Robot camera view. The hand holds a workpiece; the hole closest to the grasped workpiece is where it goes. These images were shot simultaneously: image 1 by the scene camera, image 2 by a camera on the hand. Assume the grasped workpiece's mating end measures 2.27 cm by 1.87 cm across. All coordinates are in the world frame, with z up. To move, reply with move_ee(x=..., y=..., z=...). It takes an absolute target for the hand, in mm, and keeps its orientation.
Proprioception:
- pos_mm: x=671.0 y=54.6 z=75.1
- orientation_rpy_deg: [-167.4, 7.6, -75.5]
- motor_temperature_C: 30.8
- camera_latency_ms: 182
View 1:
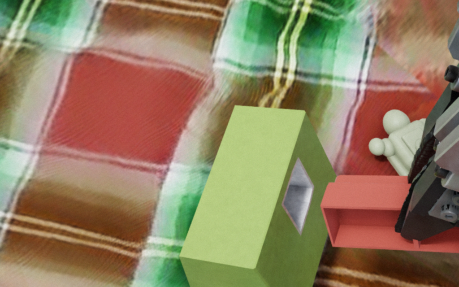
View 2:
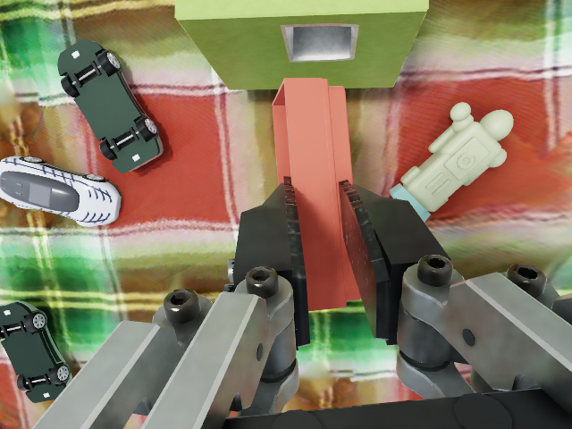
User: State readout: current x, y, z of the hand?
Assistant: x=671.0 y=54.6 z=75.1
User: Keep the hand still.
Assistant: move_ee(x=671.0, y=54.6, z=75.1)
